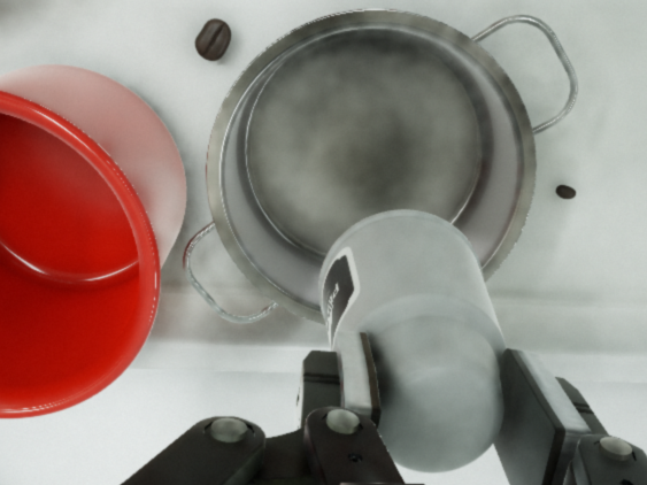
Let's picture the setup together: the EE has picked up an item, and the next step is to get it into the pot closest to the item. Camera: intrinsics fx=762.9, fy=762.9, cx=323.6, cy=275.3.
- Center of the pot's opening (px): (370, 183)
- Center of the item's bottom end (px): (399, 286)
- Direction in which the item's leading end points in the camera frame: [-0.02, -0.38, 0.92]
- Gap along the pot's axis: 19.7 mm
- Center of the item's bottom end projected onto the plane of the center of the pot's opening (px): (393, 261)
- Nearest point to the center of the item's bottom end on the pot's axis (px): (375, 202)
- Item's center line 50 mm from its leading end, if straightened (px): (422, 374)
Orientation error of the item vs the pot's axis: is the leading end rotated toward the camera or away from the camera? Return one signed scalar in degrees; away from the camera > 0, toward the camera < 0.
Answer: 0
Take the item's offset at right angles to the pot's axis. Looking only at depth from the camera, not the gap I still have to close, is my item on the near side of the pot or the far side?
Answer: It's on the far side.
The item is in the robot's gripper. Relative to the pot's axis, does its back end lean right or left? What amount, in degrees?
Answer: 0°
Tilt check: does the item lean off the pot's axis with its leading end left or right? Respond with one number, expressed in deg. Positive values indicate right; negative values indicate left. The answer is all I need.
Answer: 0
